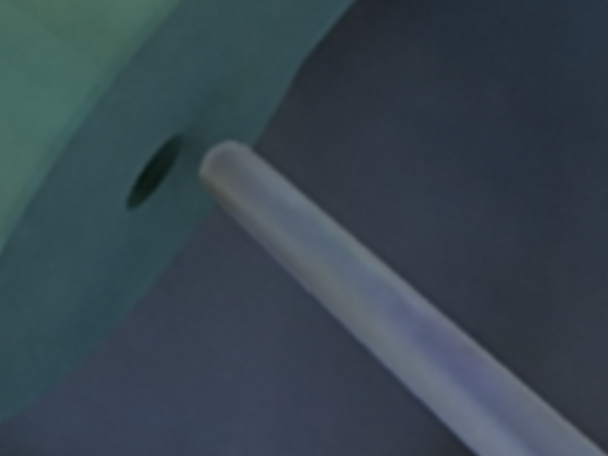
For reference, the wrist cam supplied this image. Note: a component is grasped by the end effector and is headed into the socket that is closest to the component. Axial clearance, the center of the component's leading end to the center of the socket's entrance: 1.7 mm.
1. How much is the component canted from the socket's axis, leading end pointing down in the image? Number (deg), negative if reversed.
-6
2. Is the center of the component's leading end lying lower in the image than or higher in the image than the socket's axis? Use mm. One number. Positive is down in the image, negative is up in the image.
-3.1
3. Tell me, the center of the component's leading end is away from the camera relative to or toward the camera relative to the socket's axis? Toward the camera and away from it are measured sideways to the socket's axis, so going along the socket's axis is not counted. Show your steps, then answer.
Leading end at (210, 154), socket at (155, 171)
Gap along the axis ≈ 1.7 mm
Pushed straight in, it lands at (190, 139)
Its miss has a component of 9.3 px away from the camera
Scale that way ≈ 3.57 px/mm
Offset = 9.3 / 3.57 = 2.6 mm
=> away
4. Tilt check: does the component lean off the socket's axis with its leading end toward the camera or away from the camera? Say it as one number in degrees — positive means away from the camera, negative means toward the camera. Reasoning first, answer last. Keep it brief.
If it were straight, the component would be seen about 77° from end-on
It's seen about 69° from end-on
Its rear end leans 77 - 69 = 8° toward the camera, so its leading end points away from the camera
=> +8
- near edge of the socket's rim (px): (145, 165)
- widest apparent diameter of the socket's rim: 95 px
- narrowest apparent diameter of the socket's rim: 23 px
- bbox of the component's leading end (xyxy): [188, 130, 232, 177]
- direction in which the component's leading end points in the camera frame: [-0.69, -0.64, 0.35]
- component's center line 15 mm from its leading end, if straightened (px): (394, 284)
